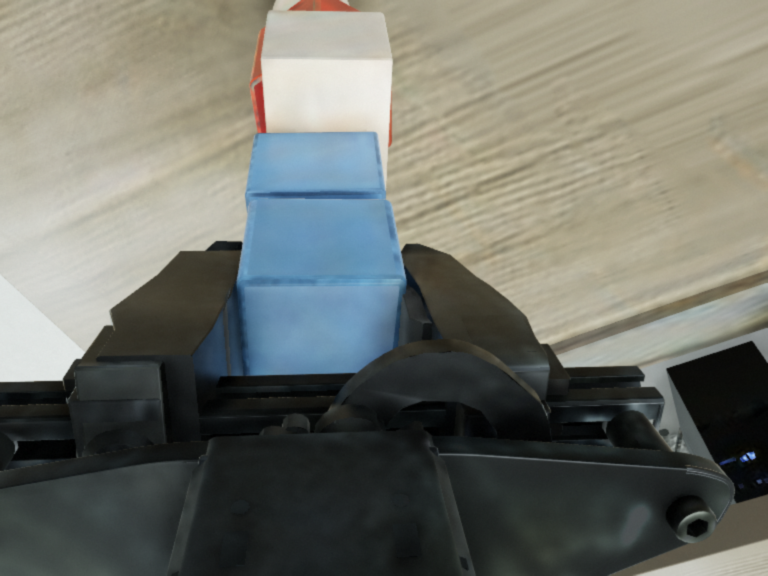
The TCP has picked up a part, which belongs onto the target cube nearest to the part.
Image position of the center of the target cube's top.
(317, 249)

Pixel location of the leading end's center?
(320, 259)

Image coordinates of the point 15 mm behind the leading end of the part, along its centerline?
(321, 301)

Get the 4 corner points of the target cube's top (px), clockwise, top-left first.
(242, 192), (387, 189), (383, 298), (256, 301)

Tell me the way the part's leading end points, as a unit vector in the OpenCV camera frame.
[-0.08, -0.59, 0.80]

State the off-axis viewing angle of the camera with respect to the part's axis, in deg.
34

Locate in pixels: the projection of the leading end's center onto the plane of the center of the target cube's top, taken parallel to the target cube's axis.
(320, 245)

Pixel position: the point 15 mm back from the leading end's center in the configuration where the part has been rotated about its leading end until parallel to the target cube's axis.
(320, 305)

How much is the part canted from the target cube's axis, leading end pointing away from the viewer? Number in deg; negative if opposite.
4

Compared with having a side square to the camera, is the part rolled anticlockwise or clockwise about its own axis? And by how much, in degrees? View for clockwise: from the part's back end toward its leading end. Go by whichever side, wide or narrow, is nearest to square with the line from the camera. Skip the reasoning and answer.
1° clockwise

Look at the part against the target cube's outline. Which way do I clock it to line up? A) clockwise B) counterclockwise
B

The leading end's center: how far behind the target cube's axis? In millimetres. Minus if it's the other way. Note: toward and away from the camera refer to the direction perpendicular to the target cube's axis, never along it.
-0.9
